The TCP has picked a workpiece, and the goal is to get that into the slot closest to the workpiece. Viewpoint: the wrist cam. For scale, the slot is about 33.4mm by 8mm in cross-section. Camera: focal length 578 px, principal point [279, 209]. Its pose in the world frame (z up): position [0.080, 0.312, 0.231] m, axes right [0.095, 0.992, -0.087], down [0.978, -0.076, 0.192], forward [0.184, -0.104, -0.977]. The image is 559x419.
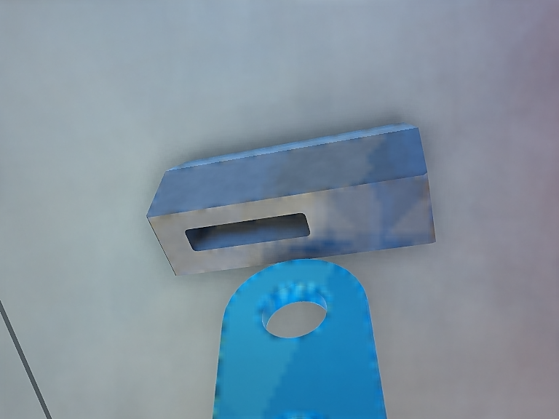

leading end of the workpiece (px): [294, 267]
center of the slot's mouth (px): [246, 232]
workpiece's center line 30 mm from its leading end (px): [297, 364]
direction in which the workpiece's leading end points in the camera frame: [0.00, -0.62, 0.79]
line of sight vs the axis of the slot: 41°
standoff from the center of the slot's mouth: 8.7 mm
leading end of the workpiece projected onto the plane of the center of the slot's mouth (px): [296, 244]

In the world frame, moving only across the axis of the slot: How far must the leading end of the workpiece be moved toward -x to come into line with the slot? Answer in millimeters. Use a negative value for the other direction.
4.7

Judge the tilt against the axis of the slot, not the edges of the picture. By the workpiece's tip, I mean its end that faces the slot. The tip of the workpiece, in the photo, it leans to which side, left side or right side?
left

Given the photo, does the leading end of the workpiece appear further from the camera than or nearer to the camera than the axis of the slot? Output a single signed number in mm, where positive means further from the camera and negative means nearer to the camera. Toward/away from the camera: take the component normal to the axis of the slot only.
1.6

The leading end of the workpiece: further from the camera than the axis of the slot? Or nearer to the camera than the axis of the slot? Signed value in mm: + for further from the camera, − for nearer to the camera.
1.6

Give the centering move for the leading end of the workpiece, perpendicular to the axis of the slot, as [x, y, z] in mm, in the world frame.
[-4.7, -12.9, 1.6]

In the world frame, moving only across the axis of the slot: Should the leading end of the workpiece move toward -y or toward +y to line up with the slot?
-y

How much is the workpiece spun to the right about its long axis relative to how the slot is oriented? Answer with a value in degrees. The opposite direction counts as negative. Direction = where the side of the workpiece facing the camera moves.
2

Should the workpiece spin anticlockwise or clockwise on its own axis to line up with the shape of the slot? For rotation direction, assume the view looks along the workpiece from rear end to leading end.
anticlockwise

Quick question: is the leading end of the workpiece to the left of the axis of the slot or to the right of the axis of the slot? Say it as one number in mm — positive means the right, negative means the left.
13.7

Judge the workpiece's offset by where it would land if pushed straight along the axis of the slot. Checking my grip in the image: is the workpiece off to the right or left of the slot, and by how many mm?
Right, 13.7 mm
